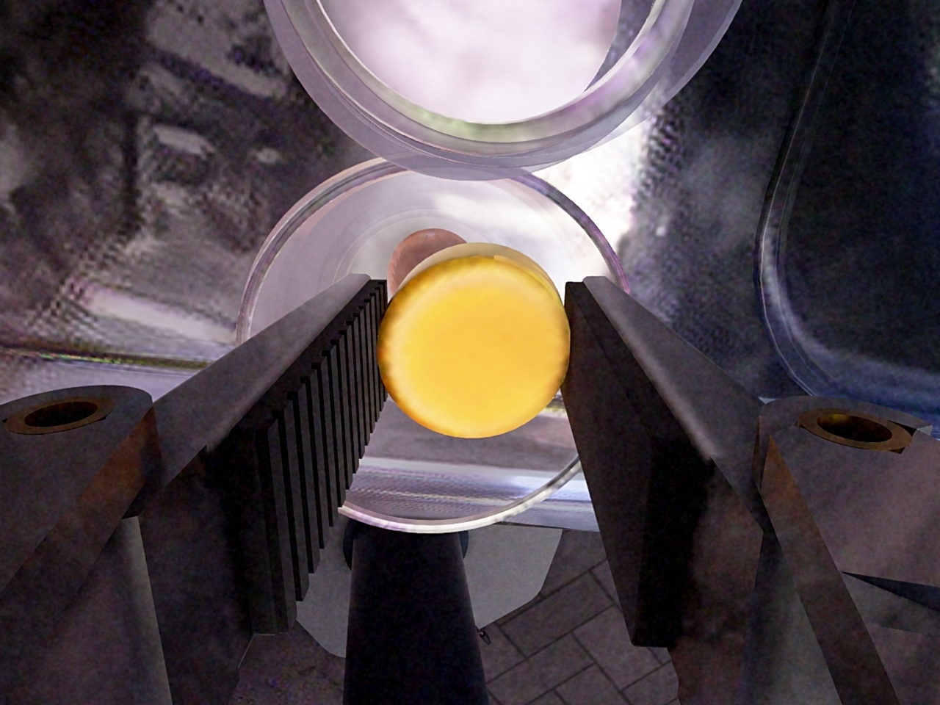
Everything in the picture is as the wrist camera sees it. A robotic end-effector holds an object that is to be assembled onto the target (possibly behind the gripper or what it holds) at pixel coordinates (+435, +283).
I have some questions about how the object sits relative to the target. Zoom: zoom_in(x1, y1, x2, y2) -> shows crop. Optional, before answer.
zoom_in(350, 180, 620, 450)
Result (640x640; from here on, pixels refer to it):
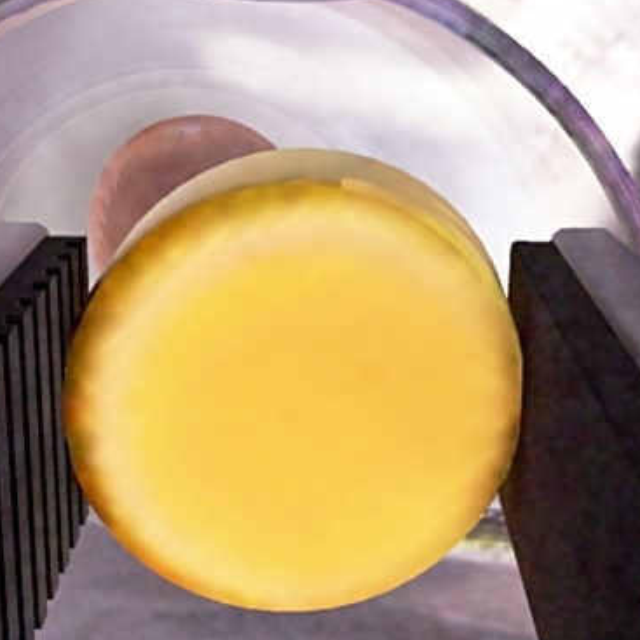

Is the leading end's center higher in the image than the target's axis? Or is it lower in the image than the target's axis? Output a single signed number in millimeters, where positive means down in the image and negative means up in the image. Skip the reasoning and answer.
-3

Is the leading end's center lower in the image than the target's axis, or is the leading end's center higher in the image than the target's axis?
higher

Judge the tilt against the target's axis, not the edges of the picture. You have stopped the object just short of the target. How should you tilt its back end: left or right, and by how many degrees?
Right, 8°

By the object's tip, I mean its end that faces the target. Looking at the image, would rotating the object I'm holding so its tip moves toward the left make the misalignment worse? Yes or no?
No

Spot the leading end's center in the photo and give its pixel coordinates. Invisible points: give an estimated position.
[296, 351]

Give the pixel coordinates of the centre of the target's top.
[203, 245]

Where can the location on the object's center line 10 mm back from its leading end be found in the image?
[296, 395]

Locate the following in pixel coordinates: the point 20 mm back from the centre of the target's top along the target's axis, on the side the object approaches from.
[220, 296]

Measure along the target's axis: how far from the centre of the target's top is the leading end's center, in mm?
Hard to tell from nearly end-on: probably 43 to 60 mm. A look from the side would help.

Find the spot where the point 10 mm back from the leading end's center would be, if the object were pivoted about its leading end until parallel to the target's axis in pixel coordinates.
[316, 394]
